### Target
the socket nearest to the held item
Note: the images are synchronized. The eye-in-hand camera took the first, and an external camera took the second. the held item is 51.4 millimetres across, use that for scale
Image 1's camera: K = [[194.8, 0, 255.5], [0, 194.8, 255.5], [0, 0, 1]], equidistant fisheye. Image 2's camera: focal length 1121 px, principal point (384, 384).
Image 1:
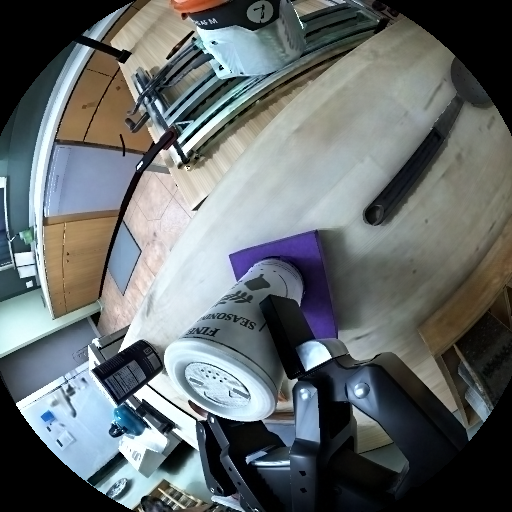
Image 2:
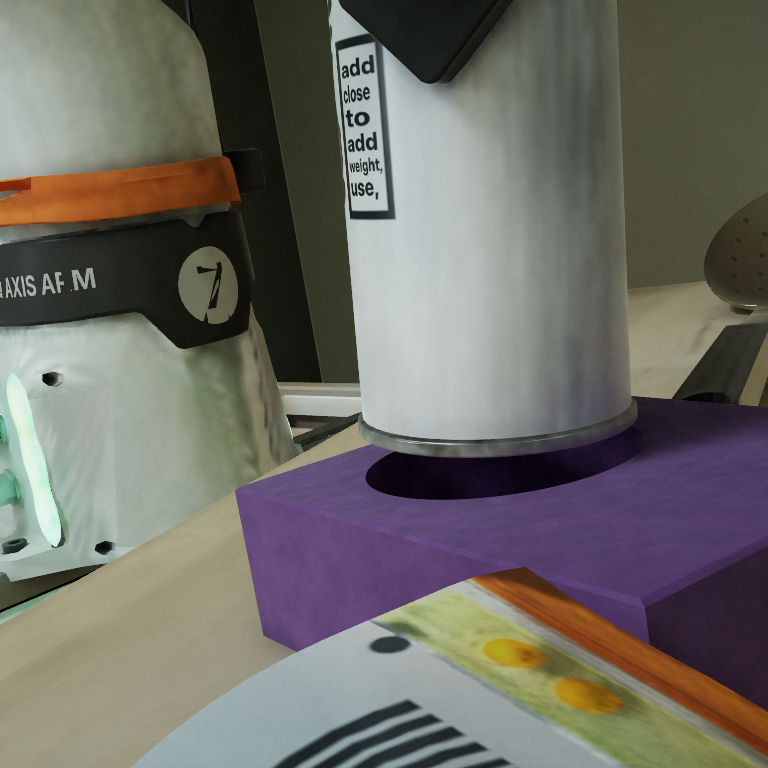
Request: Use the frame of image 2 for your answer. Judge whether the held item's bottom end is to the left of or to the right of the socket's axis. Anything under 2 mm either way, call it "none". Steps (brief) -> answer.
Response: Leading end at (496, 420), socket at (503, 454)
Gap along the axis ≈ 6.5 mm
Pushed straight in, it lands at (501, 453)
Its miss has a component of 2.2 px to the left
Scale that way ≈ 5.38 px/mm
Offset = 2.2 / 5.38 = 0.4 mm
So: none
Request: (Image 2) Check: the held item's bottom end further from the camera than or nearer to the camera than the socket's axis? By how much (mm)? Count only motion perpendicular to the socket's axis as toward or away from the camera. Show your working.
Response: Image 2: leading end at (496, 420), socket at (503, 454)
Image 1: leading end at (274, 286), socket at (276, 285)
Let g be the gap along the axis, d the offset away from image 2's camera, and s the offset to the right in image 2
s ≈ -0.4 mm
In image 2 it looks 6.4 mm out along the axis: 0.97 g + 0.25 d = 6.4
In image 1 it looks 2.2 mm out along the axis: 0.43 g - 0.88 d - 0.21 s = 2.2
Solving: g = 6.4 mm, d = 0.7 mm
So: further, 0.7 mm
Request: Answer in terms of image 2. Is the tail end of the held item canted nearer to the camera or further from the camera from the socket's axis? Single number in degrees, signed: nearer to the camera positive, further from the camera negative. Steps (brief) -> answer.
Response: If it were straight, the held item would be seen about 77° from end-on
It's seen about 76° from end-on
Its tail end leans 77 - 76 = 1° nearer to the camera, so its leading end points further from the camera
So: 1
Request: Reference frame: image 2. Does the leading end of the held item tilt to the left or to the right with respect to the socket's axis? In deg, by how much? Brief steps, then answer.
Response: Leading end at (496, 420)
50 mm back along its center line: (479, 146)
If it were straight, that would be at (455, 150)
The difference has a component of 24.5 px to the right
At about 5.66 px/mm, that's 24.5 / 5.66 = 4.3 mm
Its tail end leans asin(4.3 / 50) = 5° that way, so its leading end points to the left
So: left, 5 degrees
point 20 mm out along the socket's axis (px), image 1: (269, 293)
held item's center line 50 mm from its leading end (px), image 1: (257, 317)
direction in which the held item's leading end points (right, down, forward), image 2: [0.08, 0.98, 0.20]
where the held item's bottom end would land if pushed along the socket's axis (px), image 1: (276, 284)
